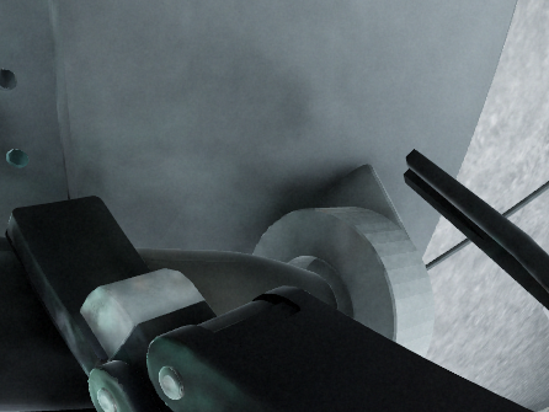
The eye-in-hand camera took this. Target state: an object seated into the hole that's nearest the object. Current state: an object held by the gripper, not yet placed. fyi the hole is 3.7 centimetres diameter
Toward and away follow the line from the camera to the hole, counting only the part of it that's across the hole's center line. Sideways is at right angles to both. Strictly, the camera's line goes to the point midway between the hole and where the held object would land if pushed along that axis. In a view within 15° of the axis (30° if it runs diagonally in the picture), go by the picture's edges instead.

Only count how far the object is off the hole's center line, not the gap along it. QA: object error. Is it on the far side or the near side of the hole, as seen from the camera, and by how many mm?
Near side, 3 mm
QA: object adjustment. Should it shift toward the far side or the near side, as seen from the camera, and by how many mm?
Far side, 3 mm
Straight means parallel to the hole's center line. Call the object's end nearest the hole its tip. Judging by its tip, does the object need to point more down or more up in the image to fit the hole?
up
